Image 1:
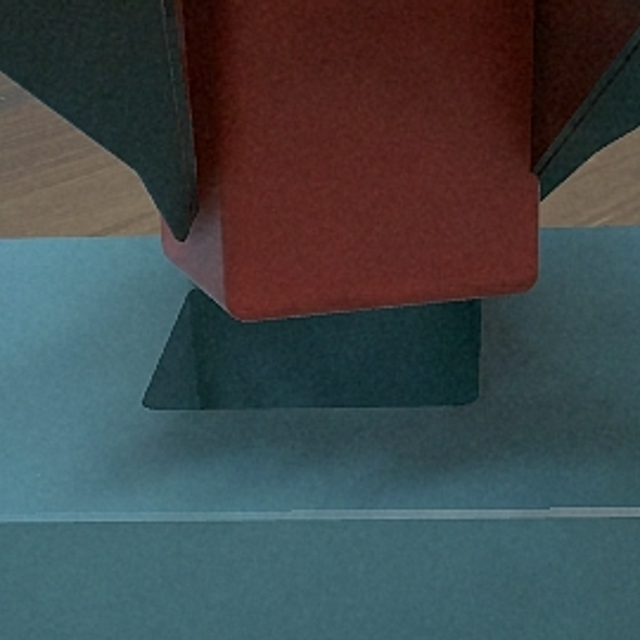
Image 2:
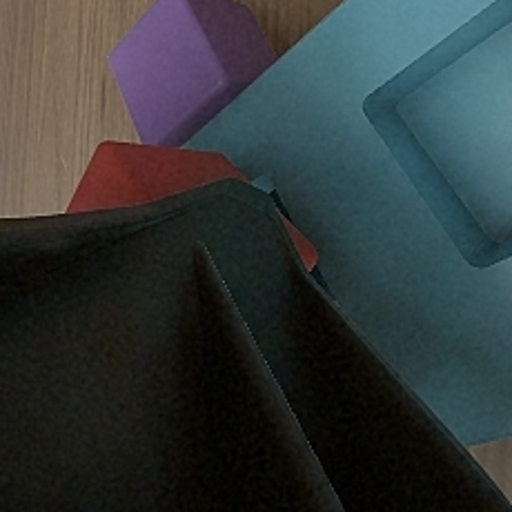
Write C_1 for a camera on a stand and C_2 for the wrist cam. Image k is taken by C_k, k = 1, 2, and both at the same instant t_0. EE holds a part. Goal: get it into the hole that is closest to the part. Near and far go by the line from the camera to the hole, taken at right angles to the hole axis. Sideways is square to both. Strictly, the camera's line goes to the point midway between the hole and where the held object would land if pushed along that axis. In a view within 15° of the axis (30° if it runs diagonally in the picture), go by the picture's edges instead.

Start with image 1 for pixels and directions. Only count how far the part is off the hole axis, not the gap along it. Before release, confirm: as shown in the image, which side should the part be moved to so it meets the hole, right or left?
Left
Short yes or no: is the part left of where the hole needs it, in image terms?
No
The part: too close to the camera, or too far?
Too far
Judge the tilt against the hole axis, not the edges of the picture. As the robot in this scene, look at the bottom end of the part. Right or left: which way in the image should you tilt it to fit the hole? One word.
right
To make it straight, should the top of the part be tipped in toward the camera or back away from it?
It should be tipped 8 degrees in toward the camera.
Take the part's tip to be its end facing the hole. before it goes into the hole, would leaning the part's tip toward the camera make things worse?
yes
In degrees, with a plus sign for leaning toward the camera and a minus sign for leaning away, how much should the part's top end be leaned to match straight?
+8°
